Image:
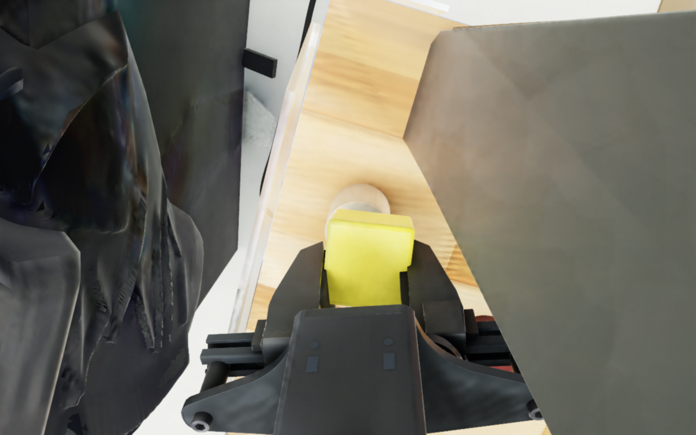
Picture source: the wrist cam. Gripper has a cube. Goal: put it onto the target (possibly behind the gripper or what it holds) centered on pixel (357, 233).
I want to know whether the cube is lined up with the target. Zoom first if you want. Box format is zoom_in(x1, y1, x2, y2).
zoom_in(280, 160, 450, 330)
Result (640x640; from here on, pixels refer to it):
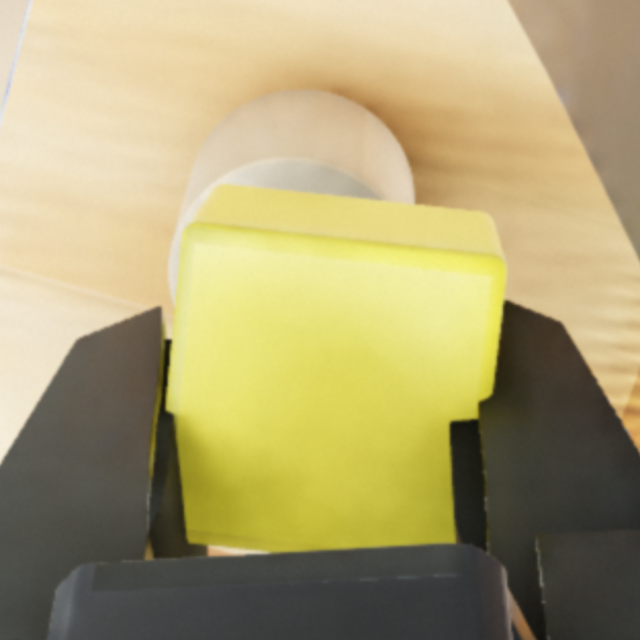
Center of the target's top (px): (292, 277)
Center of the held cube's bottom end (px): (338, 336)
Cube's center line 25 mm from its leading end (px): (328, 395)
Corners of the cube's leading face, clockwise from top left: (213, 180), (495, 211), (461, 490), (186, 457)
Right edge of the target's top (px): (419, 288)
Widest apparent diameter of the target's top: 252 px
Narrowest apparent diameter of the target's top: 233 px
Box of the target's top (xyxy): [167, 157, 418, 392]
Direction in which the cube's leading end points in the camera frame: [0.08, -0.15, 0.98]
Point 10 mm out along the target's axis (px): (288, 310)
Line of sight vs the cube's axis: 13°
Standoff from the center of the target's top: 20 mm
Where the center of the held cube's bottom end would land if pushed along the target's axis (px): (341, 267)
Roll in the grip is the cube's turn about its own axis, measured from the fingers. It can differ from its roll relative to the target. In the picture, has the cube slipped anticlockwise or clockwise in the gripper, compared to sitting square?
clockwise
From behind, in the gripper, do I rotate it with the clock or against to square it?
against
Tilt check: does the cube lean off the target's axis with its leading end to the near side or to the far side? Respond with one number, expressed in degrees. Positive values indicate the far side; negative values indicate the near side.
10
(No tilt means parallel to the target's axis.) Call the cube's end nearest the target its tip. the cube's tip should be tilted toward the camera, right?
yes
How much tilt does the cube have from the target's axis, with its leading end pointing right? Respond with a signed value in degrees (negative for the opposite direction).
2
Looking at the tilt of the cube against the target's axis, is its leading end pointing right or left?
Right
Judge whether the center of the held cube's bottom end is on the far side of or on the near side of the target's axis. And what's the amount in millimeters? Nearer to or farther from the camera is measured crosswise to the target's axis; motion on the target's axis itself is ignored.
Near side, 2 mm
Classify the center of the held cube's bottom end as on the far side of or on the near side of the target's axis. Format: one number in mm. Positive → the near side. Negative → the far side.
2
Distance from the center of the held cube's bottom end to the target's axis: 6 mm
